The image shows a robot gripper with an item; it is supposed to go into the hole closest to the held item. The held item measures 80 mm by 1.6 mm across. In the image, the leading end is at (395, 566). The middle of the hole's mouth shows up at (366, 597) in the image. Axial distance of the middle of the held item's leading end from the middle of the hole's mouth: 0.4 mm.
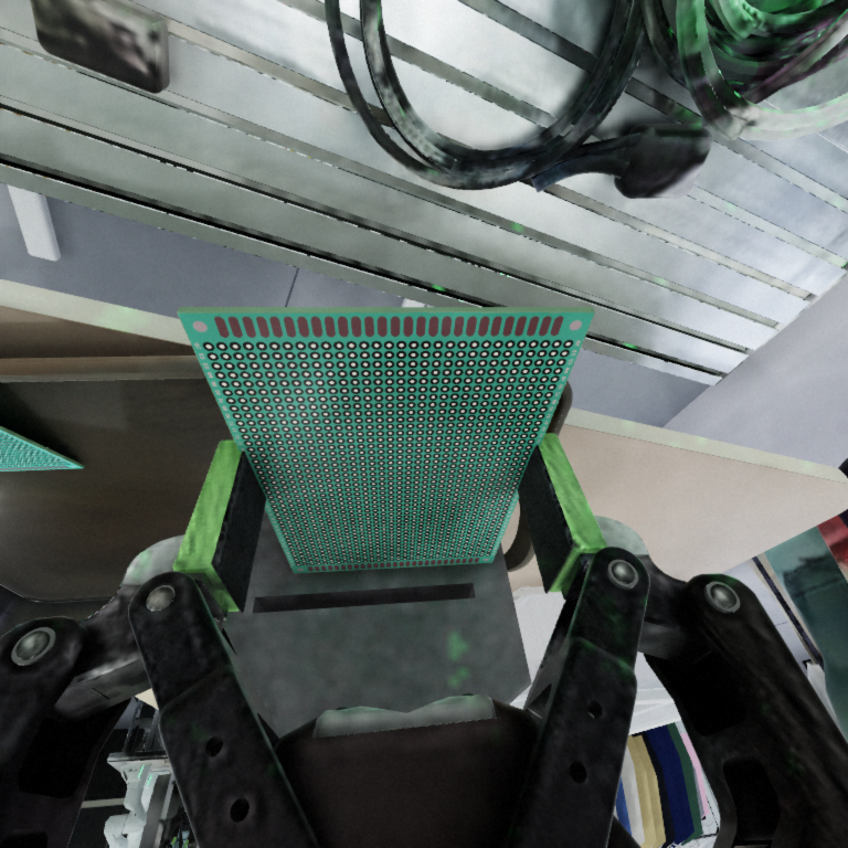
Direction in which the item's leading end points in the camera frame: [-0.05, 0.66, 0.75]
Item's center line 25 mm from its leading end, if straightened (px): (394, 536)
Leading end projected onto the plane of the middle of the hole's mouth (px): (395, 566)

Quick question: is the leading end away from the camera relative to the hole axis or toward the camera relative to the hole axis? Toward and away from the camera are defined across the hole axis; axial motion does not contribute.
Away

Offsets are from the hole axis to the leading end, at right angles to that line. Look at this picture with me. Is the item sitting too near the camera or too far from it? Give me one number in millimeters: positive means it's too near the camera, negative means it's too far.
-10.8 mm
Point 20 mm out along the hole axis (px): (362, 576)
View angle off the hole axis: 20°

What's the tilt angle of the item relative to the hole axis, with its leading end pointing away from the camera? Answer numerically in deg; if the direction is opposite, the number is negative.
1

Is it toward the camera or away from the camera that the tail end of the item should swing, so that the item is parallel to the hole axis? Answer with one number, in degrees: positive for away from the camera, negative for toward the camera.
1
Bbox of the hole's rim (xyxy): [252, 583, 475, 613]
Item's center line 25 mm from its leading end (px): (395, 537)
